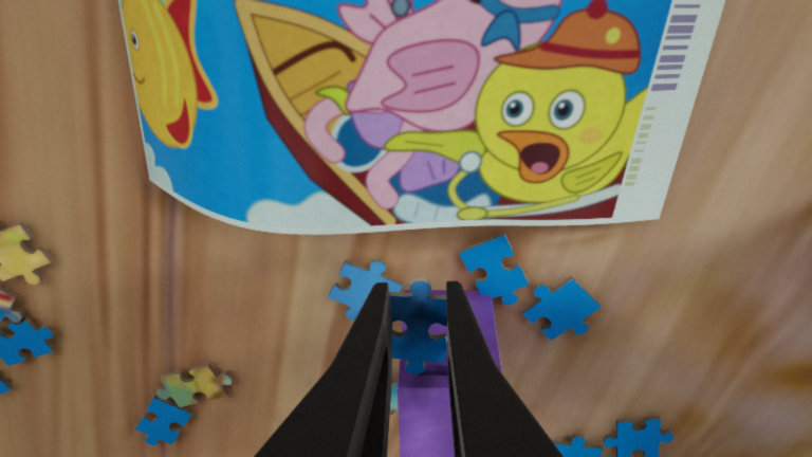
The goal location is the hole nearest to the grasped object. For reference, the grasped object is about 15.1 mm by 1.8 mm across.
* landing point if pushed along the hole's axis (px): (415, 377)
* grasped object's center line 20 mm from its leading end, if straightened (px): (413, 311)

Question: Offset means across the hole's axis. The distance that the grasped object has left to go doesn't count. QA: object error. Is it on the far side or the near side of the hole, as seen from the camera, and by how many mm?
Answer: Near side, 2.9 mm

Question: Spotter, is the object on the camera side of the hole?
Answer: Yes
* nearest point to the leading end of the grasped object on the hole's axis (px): (450, 364)

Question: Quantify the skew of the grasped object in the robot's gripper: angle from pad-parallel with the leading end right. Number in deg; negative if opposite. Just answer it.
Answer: -5.5

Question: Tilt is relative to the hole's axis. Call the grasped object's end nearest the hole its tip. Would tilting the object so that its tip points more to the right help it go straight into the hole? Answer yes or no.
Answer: yes

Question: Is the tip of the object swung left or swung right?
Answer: It's swung left.
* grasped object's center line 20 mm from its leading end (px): (419, 312)
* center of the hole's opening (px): (450, 370)

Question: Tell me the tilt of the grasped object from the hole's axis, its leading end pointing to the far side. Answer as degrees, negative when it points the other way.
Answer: 0.7

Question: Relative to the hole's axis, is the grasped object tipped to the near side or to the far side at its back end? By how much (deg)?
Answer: near side, 0.7 degrees
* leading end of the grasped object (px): (414, 371)
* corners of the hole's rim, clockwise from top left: (418, 364), (482, 365), (483, 375), (418, 375)
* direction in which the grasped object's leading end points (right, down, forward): [-0.04, 0.86, 0.51]
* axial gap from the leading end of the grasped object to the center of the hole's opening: 2.0 mm
